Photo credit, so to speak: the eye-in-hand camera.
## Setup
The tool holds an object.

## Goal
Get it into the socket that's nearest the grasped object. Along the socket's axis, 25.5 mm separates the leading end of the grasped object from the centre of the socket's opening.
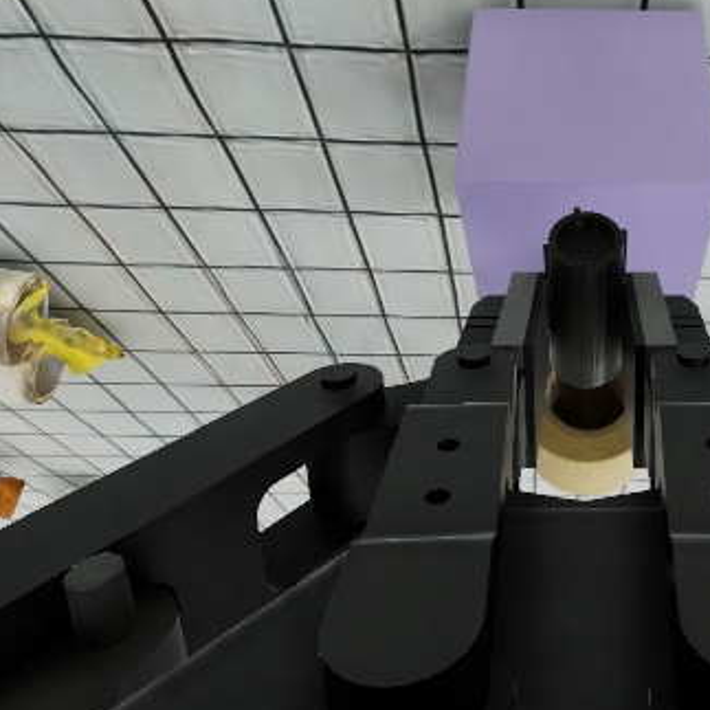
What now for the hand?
Tilt the object's rear end 5° closer to the camera, pivoting on its leading end. Move the object 2.9 mm farther from the camera. Then slide it straight in.
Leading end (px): [586, 356]
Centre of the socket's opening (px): [588, 389]
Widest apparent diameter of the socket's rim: 85 px
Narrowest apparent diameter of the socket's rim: 79 px
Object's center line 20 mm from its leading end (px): [586, 306]
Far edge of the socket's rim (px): [588, 350]
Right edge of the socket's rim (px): [630, 389]
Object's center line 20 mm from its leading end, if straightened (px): [586, 313]
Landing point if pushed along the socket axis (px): [586, 400]
